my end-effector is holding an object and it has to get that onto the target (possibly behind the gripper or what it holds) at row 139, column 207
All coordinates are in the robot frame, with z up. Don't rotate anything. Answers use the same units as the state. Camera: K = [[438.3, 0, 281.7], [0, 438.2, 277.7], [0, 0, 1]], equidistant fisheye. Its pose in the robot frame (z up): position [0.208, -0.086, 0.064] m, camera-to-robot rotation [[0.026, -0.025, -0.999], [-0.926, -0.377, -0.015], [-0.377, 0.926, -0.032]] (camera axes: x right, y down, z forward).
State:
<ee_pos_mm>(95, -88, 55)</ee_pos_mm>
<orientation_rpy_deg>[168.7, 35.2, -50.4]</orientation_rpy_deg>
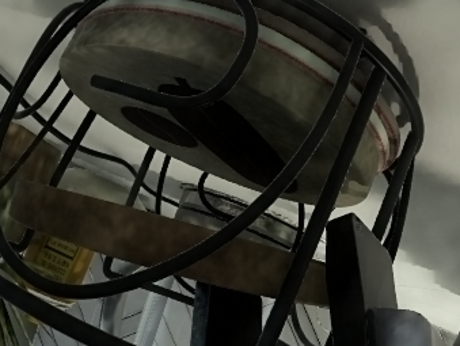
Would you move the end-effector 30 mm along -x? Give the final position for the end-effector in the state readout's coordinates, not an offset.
(65, -88, 55)
